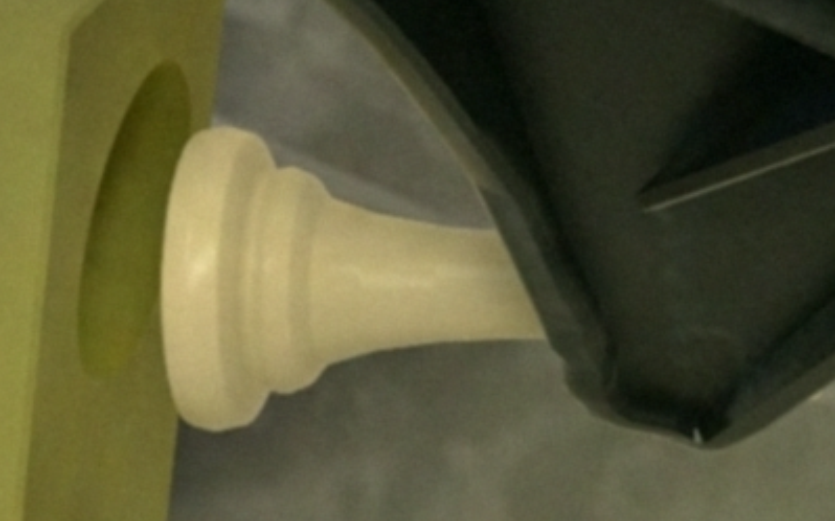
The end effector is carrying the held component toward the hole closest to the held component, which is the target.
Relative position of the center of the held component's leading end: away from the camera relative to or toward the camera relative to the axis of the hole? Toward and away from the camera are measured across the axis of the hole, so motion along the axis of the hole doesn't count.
Toward
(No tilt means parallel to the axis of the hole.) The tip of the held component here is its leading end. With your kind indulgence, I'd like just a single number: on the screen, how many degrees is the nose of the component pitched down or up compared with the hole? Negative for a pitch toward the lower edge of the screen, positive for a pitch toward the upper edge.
-11°
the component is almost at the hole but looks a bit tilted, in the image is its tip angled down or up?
its tip is angled down.
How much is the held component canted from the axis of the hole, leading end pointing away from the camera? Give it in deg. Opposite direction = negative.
0
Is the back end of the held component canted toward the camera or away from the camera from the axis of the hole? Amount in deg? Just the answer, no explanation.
0°
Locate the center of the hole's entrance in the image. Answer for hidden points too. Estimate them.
[135, 222]
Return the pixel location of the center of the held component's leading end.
[195, 277]
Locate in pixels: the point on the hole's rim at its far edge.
[175, 232]
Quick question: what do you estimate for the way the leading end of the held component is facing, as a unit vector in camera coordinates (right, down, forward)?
[-0.99, -0.02, 0.11]
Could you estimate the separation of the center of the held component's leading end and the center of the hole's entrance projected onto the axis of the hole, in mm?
6
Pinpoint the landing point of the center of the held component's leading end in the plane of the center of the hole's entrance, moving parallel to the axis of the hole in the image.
[121, 261]
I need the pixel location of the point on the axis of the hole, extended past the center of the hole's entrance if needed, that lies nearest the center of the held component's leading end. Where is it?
[208, 239]
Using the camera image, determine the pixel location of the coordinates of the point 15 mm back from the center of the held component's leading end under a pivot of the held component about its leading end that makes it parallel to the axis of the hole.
[371, 317]
